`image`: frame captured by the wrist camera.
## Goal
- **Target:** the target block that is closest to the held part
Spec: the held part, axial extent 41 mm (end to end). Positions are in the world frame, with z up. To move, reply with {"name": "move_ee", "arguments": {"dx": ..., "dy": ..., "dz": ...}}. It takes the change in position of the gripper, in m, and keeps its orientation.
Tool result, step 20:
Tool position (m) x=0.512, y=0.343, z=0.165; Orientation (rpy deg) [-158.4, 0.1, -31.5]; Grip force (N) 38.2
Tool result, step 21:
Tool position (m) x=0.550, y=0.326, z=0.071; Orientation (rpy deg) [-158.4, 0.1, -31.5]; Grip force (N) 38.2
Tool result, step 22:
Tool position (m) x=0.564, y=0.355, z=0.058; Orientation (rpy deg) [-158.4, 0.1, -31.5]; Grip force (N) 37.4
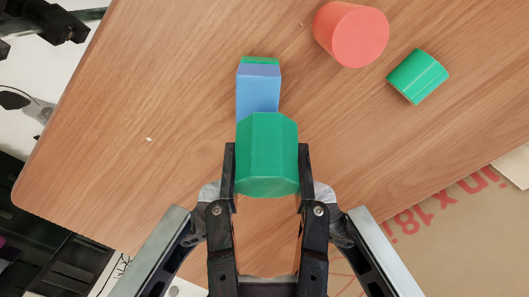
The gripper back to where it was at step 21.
{"name": "move_ee", "arguments": {"dx": -0.014, "dy": -0.029, "dz": 0.013}}
